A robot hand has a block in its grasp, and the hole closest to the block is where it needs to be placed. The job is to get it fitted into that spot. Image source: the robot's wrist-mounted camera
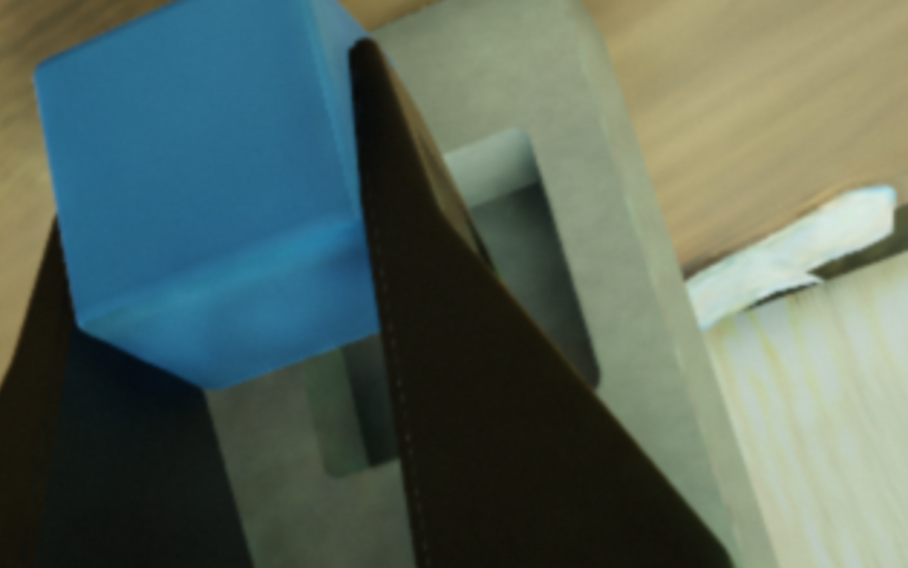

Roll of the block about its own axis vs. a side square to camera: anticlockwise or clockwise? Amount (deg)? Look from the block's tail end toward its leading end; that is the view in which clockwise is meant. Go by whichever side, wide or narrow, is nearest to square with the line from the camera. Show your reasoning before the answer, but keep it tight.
Across its leading end, its midline runs from (184, 272) to (427, 176)
Square to the camera, that would run from (219, 333) to (386, 117)
So it's rolled about 35° clockwise
=> Clockwise, 35°
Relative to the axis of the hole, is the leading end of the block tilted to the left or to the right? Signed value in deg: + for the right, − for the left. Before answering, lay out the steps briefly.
Leading end at (302, 225)
20 mm back along its center line: (223, 164)
If it were straight, that would be at (221, 160)
The difference has a component of 2.0 px to the right
At about 9.07 px/mm, that's 2.0 / 9.07 = 0.2 mm
Its tail end leans asin(0.2 / 20) = 1° that way, so its leading end points to the left
=> -1
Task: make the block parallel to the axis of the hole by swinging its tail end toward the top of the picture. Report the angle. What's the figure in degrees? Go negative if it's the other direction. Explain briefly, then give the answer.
Leading end at (302, 225)
20 mm back along its center line: (223, 164)
If it were straight, that would be at (221, 160)
The difference has a component of 3.9 px toward the bottom of the picture
At about 9.15 px/mm, that's 3.9 / 9.15 = 0.4 mm
Its tail end leans asin(0.4 / 20) = 1° that way, so its leading end points toward the top of the picture
=> 1
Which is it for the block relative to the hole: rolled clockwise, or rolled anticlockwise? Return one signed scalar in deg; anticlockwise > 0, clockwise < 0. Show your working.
Across its leading end, its midline runs from (184, 272) to (427, 176)
Matched to the hole, that would run from (184, 272) to (427, 176)
So it's rolled about 0°
=> 0
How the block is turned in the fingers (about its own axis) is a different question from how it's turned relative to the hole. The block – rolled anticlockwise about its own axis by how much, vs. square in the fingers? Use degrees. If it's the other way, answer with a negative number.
1
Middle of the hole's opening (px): (426, 301)
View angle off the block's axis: 30°
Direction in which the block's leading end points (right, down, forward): [0.44, 0.28, 0.85]
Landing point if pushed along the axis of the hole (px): (399, 302)
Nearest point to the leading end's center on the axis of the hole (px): (332, 223)
